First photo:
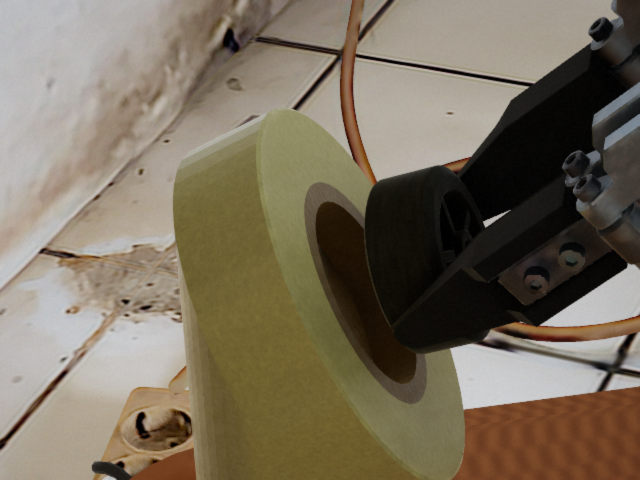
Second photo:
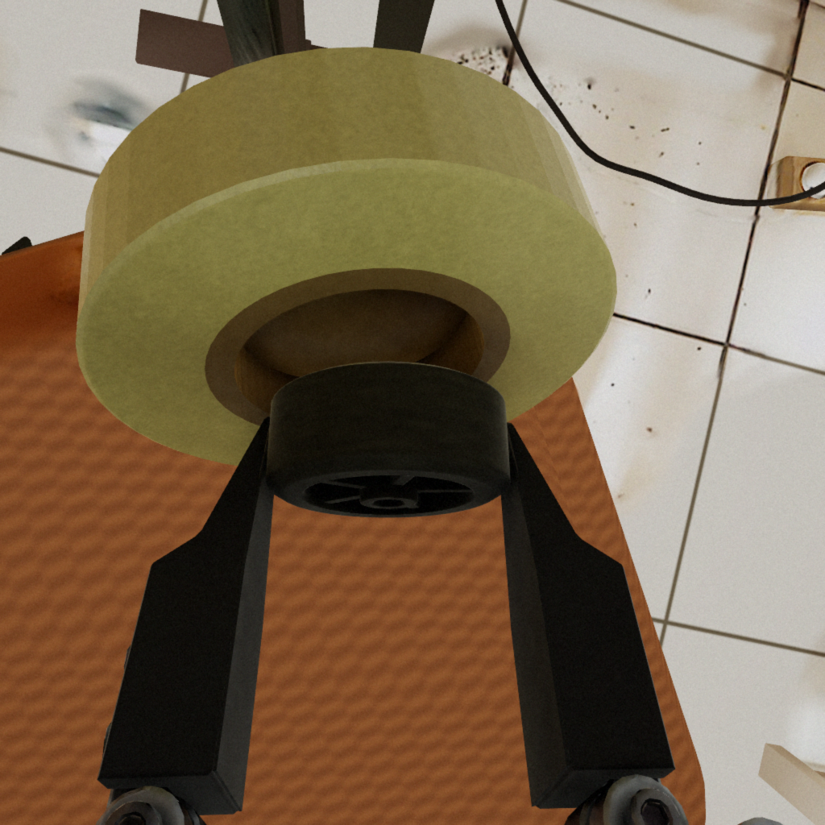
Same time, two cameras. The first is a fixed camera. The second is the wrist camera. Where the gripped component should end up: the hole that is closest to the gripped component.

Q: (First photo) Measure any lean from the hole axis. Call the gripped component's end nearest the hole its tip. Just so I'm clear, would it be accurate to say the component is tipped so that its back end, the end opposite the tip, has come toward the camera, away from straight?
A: Yes

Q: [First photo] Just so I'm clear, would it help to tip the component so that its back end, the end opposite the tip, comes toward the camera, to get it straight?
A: No

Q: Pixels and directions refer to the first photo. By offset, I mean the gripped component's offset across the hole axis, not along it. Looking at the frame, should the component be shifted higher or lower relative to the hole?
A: Lower

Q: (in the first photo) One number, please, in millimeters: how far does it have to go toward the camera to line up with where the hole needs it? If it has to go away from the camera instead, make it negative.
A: +3 mm

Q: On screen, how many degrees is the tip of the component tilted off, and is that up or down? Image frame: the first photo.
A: 11°, up

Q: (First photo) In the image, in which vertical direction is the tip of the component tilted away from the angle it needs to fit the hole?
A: Up
